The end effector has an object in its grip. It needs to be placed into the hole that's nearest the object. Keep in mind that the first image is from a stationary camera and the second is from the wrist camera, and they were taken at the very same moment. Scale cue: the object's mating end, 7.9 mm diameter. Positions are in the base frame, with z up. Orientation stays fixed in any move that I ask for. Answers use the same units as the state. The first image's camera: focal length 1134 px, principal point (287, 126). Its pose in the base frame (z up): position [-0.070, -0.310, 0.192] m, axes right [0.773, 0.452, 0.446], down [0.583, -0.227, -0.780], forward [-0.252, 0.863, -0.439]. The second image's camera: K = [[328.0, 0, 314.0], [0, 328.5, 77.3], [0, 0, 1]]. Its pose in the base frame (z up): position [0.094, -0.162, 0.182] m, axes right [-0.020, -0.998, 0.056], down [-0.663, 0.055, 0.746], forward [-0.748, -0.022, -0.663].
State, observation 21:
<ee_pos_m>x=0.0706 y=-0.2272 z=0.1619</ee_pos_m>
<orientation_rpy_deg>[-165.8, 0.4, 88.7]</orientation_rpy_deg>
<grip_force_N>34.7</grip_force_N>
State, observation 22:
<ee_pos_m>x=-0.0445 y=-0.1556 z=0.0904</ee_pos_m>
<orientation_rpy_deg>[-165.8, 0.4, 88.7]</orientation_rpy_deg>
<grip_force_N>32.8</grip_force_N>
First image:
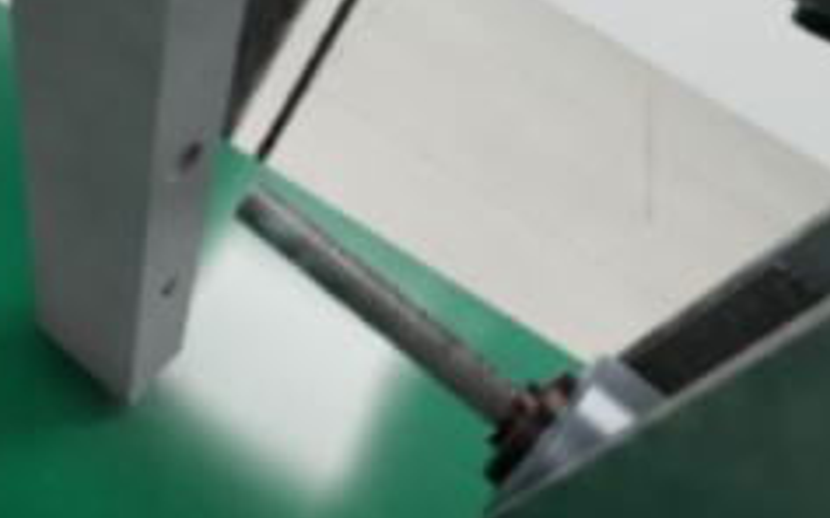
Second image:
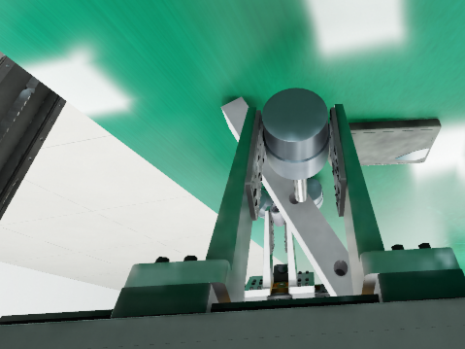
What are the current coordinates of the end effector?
x=-0.0445 y=-0.1556 z=0.0904
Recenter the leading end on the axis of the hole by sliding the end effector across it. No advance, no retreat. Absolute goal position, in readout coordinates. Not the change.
x=-0.0445 y=-0.1507 z=0.0854
